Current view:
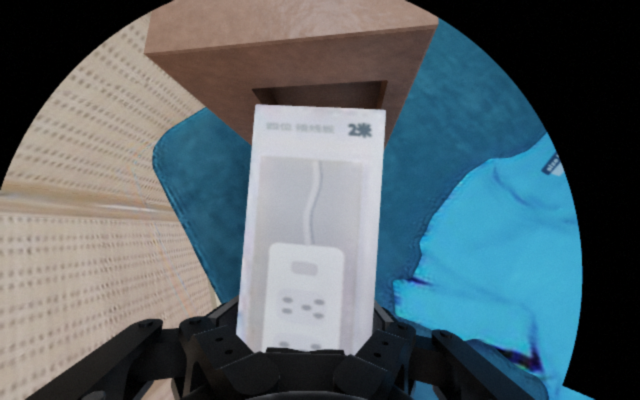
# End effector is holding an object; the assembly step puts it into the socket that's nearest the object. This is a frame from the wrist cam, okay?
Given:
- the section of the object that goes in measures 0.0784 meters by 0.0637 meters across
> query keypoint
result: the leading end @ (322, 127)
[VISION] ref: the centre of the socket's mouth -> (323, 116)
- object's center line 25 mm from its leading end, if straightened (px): (320, 159)
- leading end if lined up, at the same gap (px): (322, 128)
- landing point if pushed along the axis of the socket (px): (322, 115)
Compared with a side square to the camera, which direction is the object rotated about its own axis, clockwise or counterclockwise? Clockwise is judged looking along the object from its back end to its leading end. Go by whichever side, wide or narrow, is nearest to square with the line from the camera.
counterclockwise
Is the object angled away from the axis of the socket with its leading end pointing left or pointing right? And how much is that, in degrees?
1° right
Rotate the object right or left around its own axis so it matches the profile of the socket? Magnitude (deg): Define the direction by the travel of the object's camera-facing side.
5° left
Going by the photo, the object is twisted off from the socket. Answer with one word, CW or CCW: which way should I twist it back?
CCW
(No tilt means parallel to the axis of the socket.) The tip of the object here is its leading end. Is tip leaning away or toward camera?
toward
